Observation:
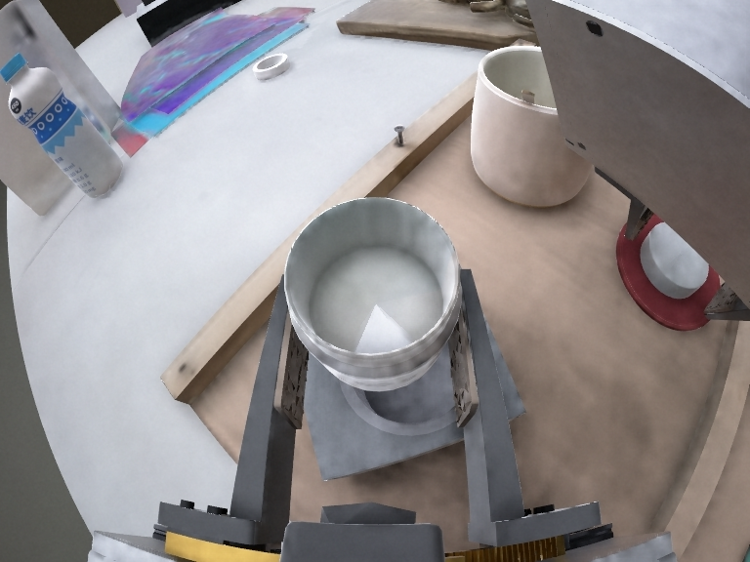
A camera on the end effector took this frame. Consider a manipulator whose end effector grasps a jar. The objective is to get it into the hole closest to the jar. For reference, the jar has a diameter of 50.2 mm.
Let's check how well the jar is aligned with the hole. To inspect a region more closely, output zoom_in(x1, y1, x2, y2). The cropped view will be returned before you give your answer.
zoom_in(240, 210, 560, 530)
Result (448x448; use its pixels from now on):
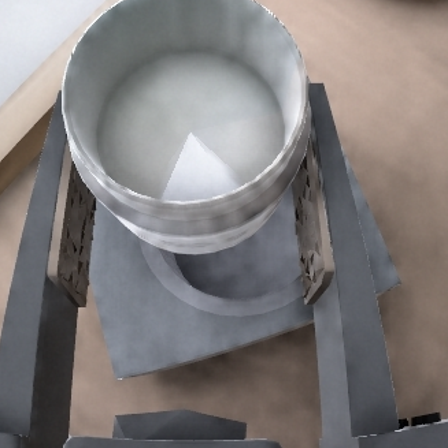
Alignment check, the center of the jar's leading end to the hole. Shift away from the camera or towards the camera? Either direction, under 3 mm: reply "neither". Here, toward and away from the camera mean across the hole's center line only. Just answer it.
towards
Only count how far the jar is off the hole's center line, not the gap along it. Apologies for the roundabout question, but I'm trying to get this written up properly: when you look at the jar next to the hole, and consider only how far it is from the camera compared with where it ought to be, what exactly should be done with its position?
Move it closer to the camera
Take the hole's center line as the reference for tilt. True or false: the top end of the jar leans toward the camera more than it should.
True
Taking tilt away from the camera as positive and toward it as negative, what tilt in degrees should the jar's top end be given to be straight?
+7°
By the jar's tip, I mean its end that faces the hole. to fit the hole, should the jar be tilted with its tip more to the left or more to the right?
right
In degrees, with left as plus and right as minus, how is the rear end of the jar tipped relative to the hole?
-5°
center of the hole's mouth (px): (239, 211)
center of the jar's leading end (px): (194, 162)
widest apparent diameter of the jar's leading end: 184 px
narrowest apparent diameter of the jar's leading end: 175 px
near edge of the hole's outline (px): (270, 293)
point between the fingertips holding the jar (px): (192, 121)
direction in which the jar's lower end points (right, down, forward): [0.05, 0.40, 0.92]
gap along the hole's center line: 18.6 mm
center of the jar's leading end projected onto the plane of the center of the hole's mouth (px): (204, 184)
